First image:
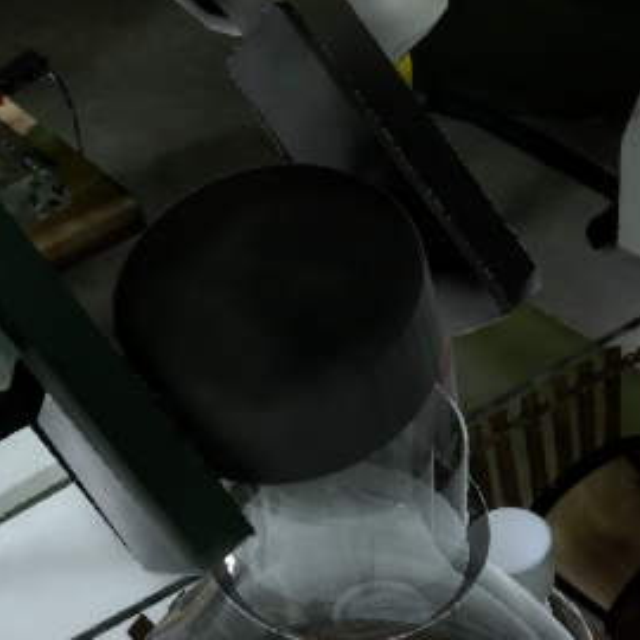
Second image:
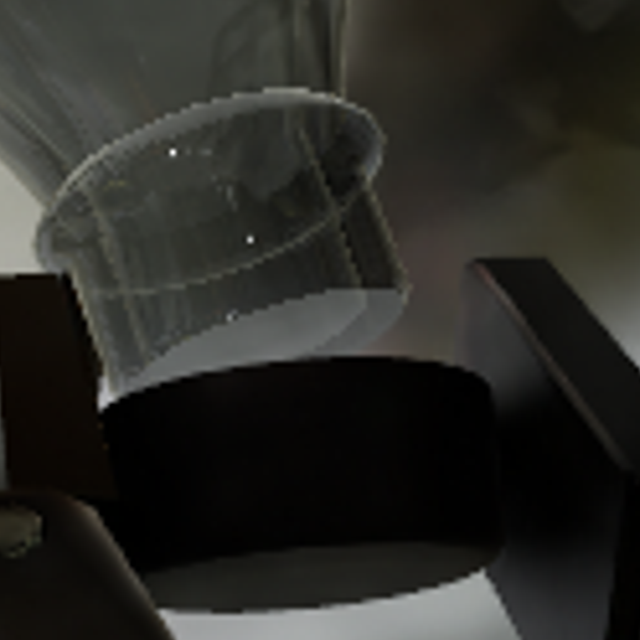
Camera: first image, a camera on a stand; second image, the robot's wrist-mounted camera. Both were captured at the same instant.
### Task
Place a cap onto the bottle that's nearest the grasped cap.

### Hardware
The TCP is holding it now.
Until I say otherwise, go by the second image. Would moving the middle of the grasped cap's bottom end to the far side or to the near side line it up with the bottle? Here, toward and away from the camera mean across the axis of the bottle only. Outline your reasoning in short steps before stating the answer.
The second image: leading end at (289,412), bottle at (263,355)
The first image: leading end at (290,355), bottle at (339,430)
Let g be the gap along the axis, d the offset away from the second image's camera, and s the offset to the right in the second image
s ≈ 0.5 mm
In the second image it looks 4.6 mm out along the axis: 0.96 g + 0.28 d = 4.6
In the first image it looks -4.2 mm across the axis (right is positive): 0.79 d + 0.62 s = -4.2
Solving: g = 6.5 mm, d = -5.7 mm
Answer: Far side

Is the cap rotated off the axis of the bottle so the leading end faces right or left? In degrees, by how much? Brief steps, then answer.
Leading end at (289,412)
10 mm back along its center line: (300,544)
If it were straight, that would be at (331,537)
The difference has a component of 31.6 px left
At about 13.8 px/mm, that's 31.6 / 13.8 = 2.3 mm
Its rear end leans asin(2.3 / 10) = 13° that way, so its leading end points right
Answer: Right, 13°
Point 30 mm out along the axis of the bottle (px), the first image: (321,178)
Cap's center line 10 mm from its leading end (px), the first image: (269,290)
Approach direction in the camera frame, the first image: [0.08, 0.83, 0.56]
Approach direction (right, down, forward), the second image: [-0.24, -0.85, 0.47]
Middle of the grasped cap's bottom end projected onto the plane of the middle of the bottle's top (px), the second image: (263,332)
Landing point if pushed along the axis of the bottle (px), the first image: (294,405)
